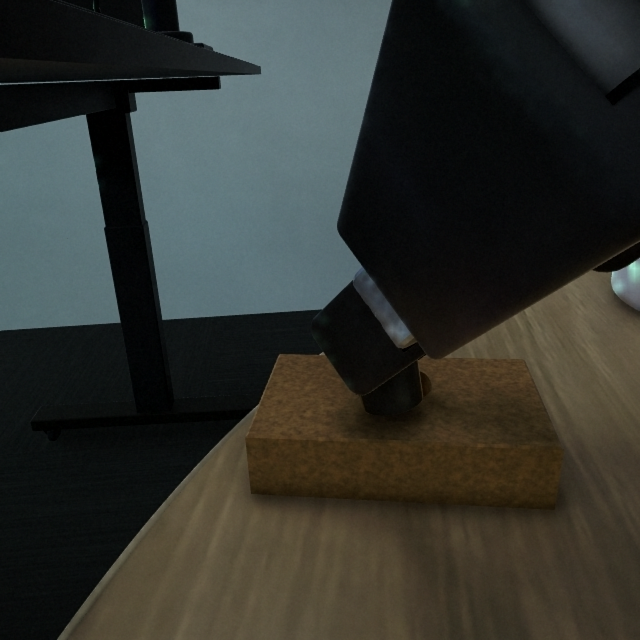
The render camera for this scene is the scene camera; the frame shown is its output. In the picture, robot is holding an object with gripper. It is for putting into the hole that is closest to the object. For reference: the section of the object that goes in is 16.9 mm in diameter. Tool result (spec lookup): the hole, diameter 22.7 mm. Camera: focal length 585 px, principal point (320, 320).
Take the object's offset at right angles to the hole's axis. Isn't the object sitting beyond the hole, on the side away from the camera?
No
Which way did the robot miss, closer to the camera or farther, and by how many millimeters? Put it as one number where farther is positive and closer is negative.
-15.4 mm
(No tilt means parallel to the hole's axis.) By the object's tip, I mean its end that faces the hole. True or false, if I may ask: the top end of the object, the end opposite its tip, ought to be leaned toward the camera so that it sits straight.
True
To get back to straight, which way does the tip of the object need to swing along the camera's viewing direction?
Away from the camera
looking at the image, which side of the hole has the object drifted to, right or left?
right
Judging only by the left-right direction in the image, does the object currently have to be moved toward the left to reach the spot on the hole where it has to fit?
Yes
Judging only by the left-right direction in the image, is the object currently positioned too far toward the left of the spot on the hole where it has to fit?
No
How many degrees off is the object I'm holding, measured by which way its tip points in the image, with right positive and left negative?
12°
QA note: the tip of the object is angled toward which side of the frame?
Right
